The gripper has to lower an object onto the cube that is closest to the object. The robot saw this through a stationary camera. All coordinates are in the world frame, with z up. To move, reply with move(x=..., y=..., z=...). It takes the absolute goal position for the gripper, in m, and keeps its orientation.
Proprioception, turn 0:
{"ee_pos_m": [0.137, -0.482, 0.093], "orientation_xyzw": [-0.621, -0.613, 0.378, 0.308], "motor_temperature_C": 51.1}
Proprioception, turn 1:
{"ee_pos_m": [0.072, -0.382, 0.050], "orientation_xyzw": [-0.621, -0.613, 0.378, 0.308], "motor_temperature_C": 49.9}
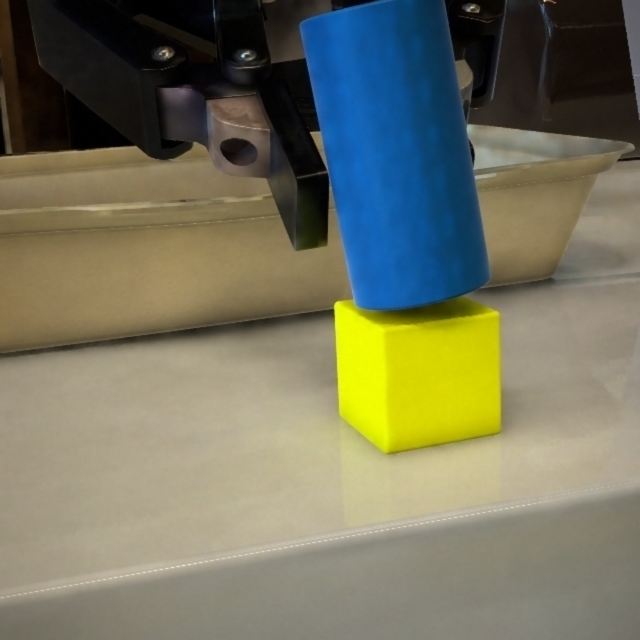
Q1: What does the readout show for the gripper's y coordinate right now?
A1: -0.382
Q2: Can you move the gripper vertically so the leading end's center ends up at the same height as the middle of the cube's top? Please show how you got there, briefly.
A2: Now at [0.072, -0.382, 0.050]
Move by [0.000, 0.000, -0.004]
x: 0.072 + 0.000 = 0.072
y: -0.382 + 0.000 = -0.382
z: 0.050 - 0.004 = 0.046
So: move(x=0.072, y=-0.382, z=0.046)
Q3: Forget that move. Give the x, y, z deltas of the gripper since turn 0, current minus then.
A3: [-0.065, 0.100, -0.043]
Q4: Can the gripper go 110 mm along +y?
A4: move(x=0.072, y=-0.272, z=0.050)
